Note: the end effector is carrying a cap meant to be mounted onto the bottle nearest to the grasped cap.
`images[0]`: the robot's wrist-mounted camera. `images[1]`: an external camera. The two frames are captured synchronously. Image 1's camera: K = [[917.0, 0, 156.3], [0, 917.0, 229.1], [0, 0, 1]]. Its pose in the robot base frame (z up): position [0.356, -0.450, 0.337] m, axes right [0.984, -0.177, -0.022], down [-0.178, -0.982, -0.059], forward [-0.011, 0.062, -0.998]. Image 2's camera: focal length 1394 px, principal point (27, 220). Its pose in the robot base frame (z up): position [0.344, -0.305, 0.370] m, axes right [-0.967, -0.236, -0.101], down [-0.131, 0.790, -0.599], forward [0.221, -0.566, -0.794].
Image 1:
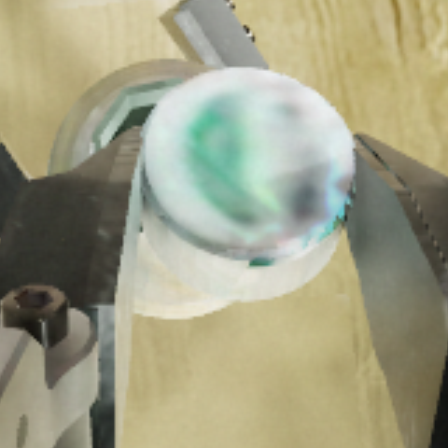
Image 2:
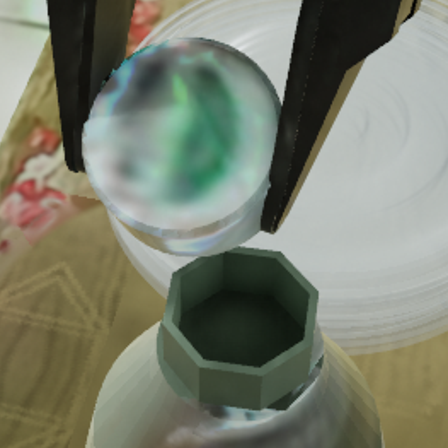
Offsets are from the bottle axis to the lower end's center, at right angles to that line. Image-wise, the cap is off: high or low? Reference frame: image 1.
Low
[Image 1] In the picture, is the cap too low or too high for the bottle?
It's too low in the picture.
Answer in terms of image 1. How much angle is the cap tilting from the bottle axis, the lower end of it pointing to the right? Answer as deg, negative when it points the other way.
-1
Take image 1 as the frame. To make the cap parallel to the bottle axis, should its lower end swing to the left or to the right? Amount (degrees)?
right, 1°
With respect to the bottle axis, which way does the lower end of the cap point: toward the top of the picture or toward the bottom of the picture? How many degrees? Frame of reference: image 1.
down, 24°
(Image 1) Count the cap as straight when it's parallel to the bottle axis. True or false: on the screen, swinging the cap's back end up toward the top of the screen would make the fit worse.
True
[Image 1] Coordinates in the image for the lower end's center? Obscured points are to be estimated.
(240, 207)
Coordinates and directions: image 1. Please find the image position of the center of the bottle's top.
(164, 149)
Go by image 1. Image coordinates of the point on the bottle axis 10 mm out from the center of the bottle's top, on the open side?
(163, 140)
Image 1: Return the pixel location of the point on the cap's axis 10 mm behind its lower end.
(246, 172)
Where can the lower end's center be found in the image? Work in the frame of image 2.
(196, 161)
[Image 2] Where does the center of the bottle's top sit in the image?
(240, 307)
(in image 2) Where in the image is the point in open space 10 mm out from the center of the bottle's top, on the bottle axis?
(242, 271)
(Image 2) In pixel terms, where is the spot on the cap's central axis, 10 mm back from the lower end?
(185, 142)
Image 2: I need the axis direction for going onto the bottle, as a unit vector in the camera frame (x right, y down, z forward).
[0.10, 0.60, 0.79]
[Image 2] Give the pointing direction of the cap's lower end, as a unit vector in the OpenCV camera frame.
[0.27, 0.25, 0.93]
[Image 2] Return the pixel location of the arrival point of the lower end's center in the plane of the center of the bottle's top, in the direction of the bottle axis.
(196, 232)
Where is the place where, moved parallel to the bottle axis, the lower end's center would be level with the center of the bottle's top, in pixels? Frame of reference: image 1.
(232, 216)
